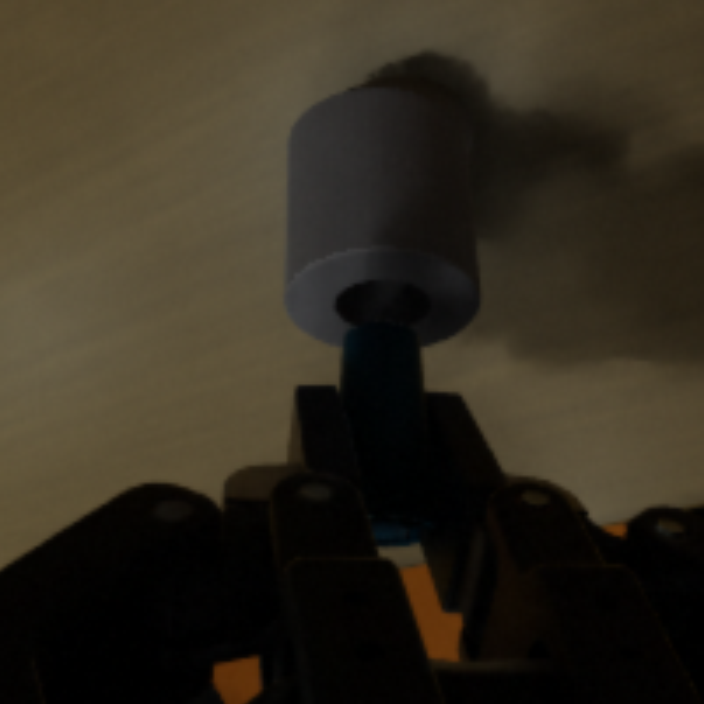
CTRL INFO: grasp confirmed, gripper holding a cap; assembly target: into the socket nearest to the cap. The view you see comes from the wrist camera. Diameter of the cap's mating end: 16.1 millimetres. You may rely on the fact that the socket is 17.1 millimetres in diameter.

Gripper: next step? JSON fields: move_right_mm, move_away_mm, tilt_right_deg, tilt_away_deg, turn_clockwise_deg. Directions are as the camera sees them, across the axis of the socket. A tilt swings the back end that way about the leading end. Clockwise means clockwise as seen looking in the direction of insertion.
{"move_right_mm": 0.4, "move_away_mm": -2.0, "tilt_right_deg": 0, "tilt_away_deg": -1, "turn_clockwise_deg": 0}
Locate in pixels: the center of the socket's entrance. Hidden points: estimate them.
(382, 305)
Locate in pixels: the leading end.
(381, 339)
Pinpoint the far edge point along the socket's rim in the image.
(383, 330)
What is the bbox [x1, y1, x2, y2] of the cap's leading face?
[341, 319, 420, 357]
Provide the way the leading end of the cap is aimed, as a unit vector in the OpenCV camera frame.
[0.07, -0.94, 0.34]
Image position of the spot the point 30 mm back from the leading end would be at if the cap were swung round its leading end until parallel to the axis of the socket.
(383, 500)
